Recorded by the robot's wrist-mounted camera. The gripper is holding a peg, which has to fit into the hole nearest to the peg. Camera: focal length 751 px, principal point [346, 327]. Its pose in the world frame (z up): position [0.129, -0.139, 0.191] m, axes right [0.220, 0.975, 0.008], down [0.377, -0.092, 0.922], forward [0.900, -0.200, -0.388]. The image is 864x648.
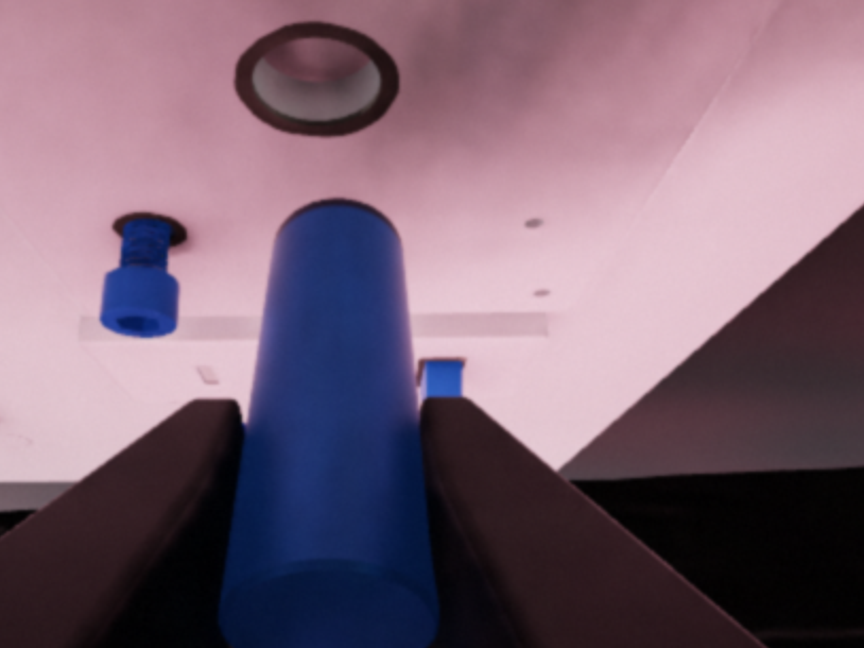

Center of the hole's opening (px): [316, 85]
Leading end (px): [337, 253]
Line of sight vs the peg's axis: 33°
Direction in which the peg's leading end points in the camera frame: [0.00, -0.62, 0.78]

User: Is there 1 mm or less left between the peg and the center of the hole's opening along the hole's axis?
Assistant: No
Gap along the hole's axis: 24 mm
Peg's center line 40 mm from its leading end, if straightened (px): [339, 599]
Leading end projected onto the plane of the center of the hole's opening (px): [337, 94]
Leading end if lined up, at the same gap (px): [315, 246]

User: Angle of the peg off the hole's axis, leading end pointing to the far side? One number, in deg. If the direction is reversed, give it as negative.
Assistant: 29

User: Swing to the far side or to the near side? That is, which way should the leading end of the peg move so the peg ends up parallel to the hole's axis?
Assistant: Near side

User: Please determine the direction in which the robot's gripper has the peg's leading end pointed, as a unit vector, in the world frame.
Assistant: [0.47, -0.10, -0.88]

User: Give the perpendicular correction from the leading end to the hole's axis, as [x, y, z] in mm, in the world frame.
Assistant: [-2.4, -2.2, 0.0]

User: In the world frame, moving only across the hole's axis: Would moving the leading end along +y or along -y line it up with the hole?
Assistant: -y

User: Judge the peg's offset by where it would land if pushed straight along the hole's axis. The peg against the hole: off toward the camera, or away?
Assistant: away

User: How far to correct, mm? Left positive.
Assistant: 3 mm

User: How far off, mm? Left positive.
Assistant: -3 mm

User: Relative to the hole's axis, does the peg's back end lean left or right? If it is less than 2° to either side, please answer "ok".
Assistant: ok

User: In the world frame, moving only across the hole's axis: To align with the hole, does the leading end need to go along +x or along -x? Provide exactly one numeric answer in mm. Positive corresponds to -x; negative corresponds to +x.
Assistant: 2
